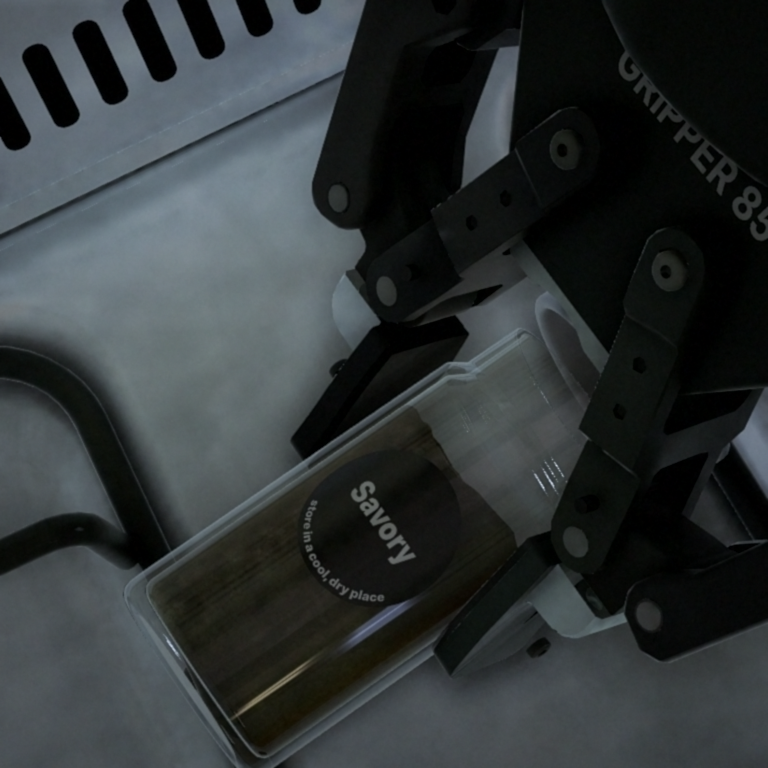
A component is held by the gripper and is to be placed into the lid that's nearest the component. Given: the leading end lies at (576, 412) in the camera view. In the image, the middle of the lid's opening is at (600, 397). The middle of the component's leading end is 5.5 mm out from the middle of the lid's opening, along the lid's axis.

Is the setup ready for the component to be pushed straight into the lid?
Yes. It's lined up and straight, so guide it straight in.
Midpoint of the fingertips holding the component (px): (397, 555)
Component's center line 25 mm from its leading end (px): (468, 487)
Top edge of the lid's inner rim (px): (541, 310)
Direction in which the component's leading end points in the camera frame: [0.82, -0.56, 0.11]
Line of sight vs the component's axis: 79.4°
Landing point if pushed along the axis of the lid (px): (600, 396)
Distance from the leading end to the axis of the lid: 0 mm
